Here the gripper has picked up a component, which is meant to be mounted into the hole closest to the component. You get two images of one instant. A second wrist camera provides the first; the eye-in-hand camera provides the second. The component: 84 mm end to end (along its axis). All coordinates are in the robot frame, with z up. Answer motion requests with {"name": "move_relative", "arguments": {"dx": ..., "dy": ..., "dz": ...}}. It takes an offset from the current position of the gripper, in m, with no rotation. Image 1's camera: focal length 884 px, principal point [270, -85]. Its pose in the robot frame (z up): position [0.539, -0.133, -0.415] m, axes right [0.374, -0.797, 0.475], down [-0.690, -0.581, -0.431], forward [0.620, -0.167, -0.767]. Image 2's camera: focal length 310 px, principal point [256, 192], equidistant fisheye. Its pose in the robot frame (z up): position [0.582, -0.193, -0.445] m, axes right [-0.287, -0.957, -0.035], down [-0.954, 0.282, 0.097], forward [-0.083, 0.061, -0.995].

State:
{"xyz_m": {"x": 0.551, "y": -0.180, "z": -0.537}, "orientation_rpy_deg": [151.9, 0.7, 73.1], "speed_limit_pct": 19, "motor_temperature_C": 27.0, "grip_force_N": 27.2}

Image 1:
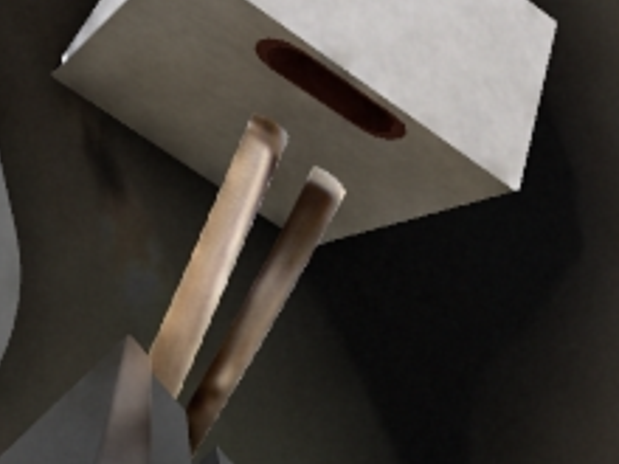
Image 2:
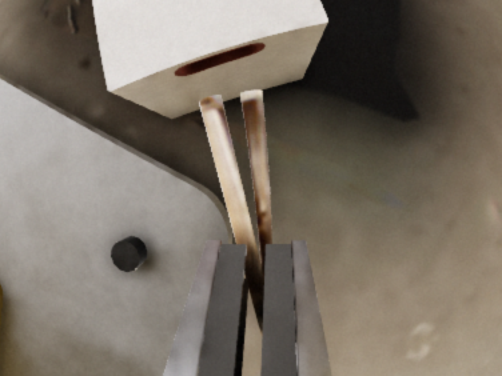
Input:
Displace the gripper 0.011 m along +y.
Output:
{"name": "move_relative", "arguments": {"dx": 0.000, "dy": 0.011, "dz": 0.000}}

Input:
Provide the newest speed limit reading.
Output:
19%
